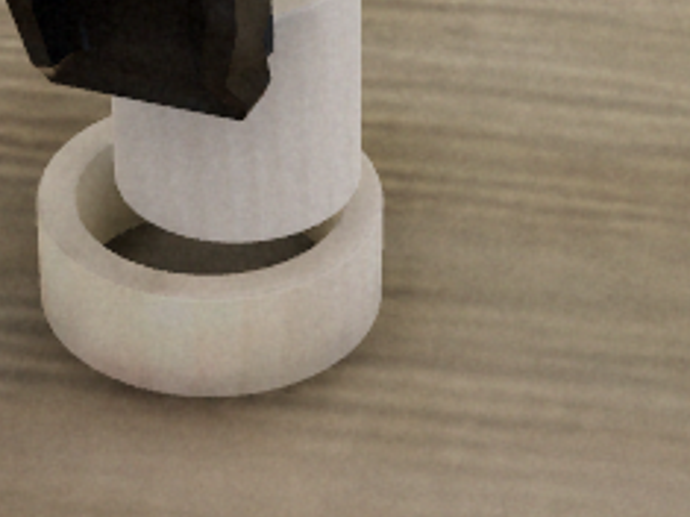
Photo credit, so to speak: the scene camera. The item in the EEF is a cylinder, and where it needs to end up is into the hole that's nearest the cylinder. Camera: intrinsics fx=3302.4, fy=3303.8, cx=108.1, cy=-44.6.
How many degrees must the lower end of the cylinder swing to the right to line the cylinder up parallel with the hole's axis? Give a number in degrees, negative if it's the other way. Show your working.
Lower end at [237, 170]
10 mm back along its center line: [236, 99]
If it were straight, that would be at [237, 100]
The difference has a component of 1.2 px to the left
At about 8.63 px/mm, that's 1.2 / 8.63 = 0.1 mm
Its back end leans asin(0.1 / 10) = 1° that way, so its lower end points to the right
Answer: -1
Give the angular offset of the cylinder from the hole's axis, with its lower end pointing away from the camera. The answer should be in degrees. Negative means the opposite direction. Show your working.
Lower end at [237, 170]
10 mm back along its center line: [236, 99]
If it were straight, that would be at [237, 100]
The difference has a component of 0.2 px further from the camera
At about 4.86 px/mm, that's 0.2 / 4.86 = 0.0 mm
Its back end leans asin(0.0 / 10) = 0° that way
Answer: 0
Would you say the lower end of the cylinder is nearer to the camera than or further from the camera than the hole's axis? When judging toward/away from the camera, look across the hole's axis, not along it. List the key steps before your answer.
Lower end at [237, 170], hole at [209, 190]
Gap along the axis ≈ 3.8 mm
Pushed straight in, it lands at [237, 196]
Its miss has a component of 6.1 px nearer to the camera
Scale that way ≈ 4.96 px/mm
Offset = 6.1 / 4.96 = 1.2 mm
Answer: nearer
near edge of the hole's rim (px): [209, 273]
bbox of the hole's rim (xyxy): [75, 115, 344, 272]
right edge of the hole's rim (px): [345, 190]
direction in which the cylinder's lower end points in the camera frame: [0.04, 0.85, 0.52]
